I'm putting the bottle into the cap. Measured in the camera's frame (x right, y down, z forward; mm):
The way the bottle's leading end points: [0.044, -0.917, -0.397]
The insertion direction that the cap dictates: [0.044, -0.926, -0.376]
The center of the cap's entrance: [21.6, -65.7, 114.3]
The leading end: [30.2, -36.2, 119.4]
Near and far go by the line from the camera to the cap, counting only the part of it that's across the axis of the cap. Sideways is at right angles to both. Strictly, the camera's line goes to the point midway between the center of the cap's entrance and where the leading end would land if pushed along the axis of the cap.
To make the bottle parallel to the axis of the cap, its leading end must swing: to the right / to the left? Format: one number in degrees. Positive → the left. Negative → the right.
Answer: 0
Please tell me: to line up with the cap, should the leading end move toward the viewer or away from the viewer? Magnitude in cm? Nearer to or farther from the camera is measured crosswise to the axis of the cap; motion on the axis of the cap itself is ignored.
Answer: away, 0.4 cm
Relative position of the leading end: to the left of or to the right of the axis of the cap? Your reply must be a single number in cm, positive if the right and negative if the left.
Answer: 1.1
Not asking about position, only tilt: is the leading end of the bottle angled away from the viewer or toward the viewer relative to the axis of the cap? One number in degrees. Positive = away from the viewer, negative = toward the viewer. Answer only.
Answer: -1
